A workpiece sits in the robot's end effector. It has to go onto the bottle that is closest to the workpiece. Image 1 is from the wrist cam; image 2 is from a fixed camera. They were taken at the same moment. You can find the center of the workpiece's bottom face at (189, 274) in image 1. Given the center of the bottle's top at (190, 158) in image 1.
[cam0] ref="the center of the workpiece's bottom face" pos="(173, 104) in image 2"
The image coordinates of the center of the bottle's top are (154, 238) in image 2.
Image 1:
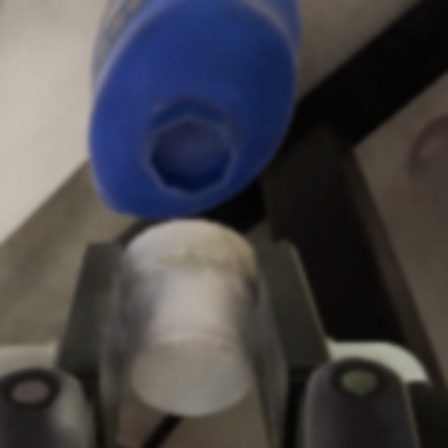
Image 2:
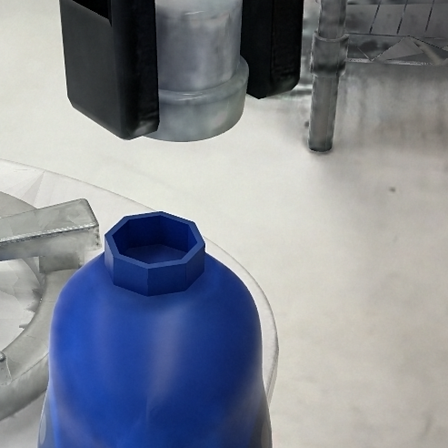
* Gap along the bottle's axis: 32.1 mm
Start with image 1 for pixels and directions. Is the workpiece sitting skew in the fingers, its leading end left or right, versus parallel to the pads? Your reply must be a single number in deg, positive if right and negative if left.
1
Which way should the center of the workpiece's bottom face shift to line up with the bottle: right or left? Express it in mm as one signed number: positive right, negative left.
-0.2
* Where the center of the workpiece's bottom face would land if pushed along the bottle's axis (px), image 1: (191, 182)
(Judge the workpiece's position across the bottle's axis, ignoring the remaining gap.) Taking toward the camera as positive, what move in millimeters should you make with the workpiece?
5.7 mm
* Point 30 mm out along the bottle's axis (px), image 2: (155, 101)
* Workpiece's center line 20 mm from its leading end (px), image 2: (184, 5)
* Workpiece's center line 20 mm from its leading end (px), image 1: (190, 363)
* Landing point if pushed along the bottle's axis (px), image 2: (171, 252)
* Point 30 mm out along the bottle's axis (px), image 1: (188, 239)
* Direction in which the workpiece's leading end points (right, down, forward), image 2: [-0.02, 0.76, 0.65]
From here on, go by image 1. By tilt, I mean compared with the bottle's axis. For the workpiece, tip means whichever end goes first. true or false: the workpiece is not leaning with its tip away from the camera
true
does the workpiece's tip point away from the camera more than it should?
no
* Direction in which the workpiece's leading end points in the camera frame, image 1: [-0.07, -0.58, 0.81]
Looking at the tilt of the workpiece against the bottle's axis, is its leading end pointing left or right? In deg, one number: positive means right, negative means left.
-1
